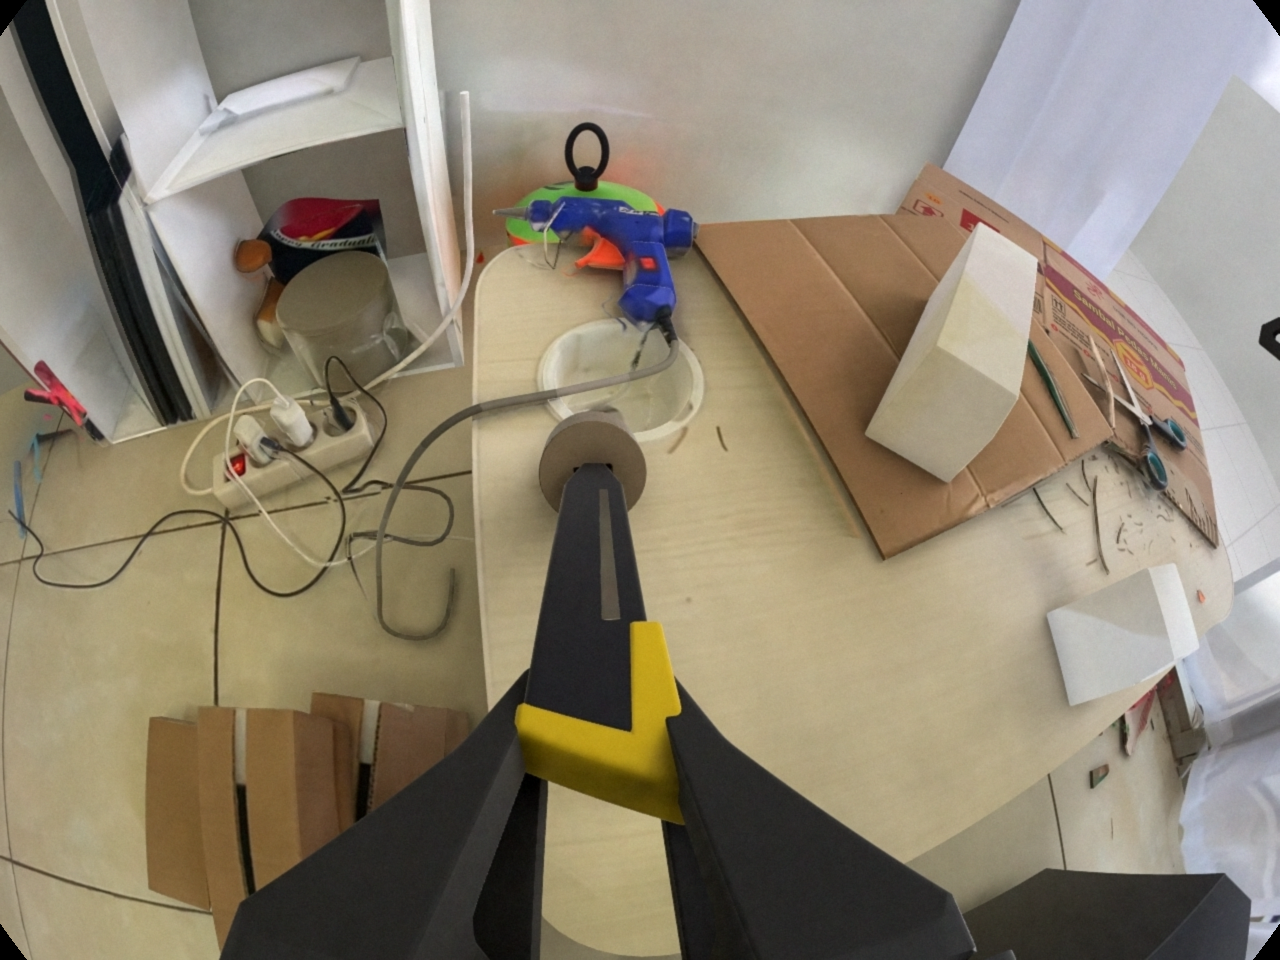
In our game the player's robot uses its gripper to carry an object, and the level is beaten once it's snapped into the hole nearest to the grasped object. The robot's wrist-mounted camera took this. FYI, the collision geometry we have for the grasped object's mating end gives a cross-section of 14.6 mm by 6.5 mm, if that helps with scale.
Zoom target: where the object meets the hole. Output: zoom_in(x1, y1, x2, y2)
zoom_in(540, 430, 650, 540)
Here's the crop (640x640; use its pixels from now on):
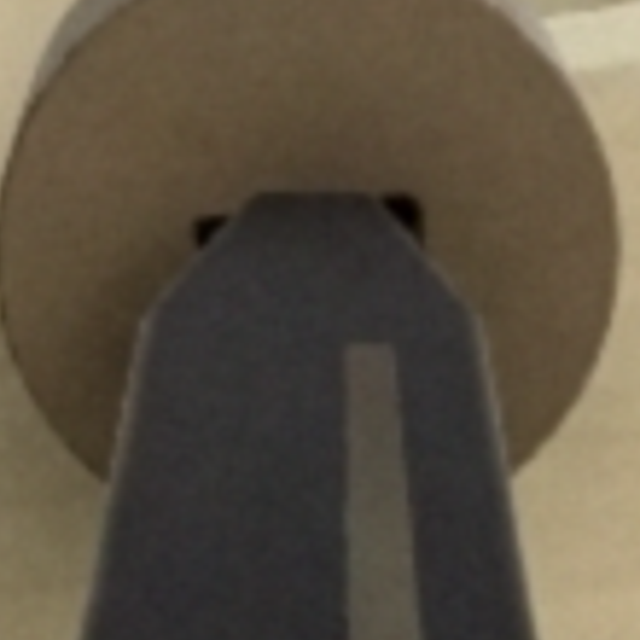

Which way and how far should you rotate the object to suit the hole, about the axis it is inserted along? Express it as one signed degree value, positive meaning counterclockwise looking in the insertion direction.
+7°

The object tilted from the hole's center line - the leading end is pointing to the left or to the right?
right

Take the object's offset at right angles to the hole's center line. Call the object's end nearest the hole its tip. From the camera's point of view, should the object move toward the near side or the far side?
Toward the far side.

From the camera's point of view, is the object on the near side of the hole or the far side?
The near side.

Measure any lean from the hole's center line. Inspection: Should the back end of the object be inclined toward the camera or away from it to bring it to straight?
The back end should be inclined 6° toward the camera.

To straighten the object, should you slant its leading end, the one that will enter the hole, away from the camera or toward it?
away
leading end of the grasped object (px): (313, 210)
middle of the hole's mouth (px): (307, 260)
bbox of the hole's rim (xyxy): [179, 190, 434, 329]
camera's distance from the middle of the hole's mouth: 19.7 cm
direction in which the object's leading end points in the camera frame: [-0.08, -0.37, 0.92]
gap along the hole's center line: 1 mm
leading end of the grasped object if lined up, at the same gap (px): (307, 266)
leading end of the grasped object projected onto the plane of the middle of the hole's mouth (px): (312, 204)
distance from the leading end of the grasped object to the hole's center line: 4 mm
